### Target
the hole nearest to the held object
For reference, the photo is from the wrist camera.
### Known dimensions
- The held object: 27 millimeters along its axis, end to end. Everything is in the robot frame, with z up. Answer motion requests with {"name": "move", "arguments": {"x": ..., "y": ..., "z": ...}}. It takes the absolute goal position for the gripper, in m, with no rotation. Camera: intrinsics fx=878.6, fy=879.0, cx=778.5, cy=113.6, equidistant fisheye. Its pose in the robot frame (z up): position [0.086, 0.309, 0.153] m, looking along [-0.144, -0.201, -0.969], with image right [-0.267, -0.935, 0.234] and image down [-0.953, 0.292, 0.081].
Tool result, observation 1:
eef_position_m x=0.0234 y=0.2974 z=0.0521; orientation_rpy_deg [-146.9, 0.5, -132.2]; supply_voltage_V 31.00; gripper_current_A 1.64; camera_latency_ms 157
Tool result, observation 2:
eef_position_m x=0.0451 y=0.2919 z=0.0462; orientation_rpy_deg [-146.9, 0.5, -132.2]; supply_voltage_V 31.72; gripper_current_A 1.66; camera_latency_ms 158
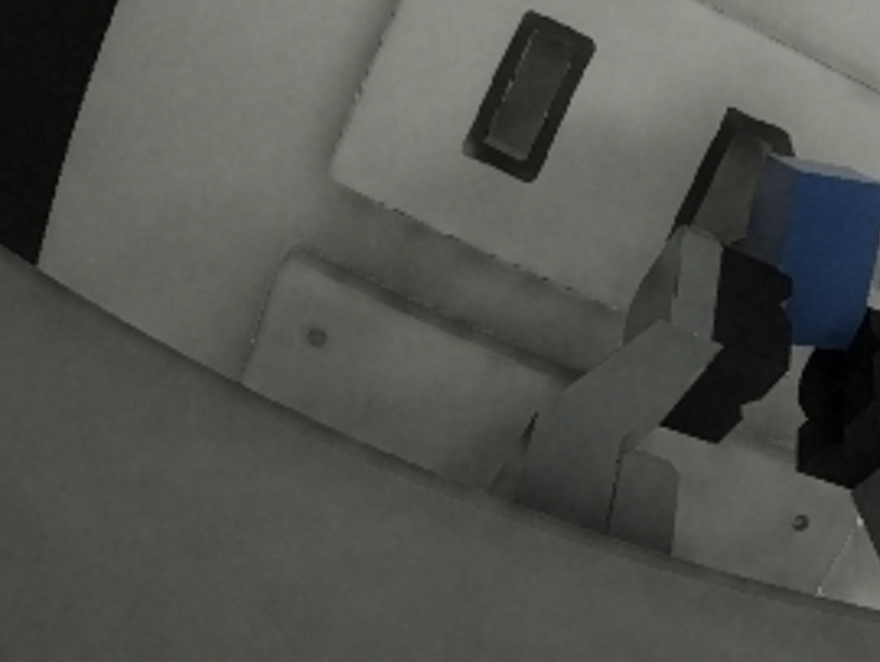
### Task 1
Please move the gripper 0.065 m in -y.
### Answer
{"name": "move", "arguments": {"x": 0.0451, "y": 0.2269, "z": 0.0462}}
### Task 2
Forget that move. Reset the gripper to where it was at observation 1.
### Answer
{"name": "move", "arguments": {"x": 0.0234, "y": 0.2974, "z": 0.0521}}
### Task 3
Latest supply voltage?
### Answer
31.72 V
